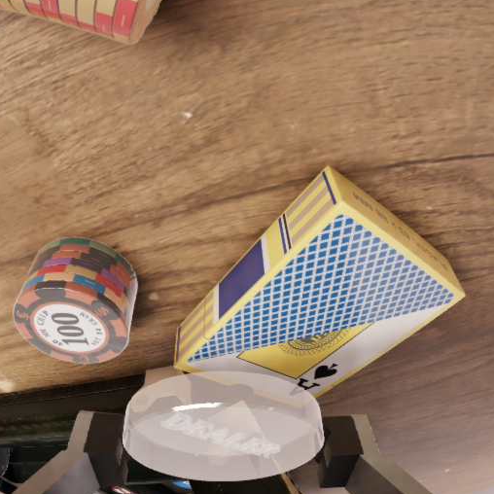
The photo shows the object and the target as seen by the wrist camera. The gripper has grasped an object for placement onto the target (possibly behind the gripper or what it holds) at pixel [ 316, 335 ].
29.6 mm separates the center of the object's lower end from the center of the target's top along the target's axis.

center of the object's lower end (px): (223, 421)
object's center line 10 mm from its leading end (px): (223, 451)
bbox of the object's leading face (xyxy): [126, 369, 319, 456]
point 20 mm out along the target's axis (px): (325, 384)
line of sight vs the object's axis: 64°
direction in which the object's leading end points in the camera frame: [-0.03, -0.74, 0.67]
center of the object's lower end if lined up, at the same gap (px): (330, 410)
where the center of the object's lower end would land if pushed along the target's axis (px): (222, 345)
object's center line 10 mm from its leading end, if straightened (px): (223, 451)
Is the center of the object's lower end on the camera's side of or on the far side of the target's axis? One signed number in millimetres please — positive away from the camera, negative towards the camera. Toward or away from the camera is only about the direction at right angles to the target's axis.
+1
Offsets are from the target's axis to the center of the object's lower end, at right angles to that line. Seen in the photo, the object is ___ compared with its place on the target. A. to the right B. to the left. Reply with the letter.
B
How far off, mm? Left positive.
33 mm
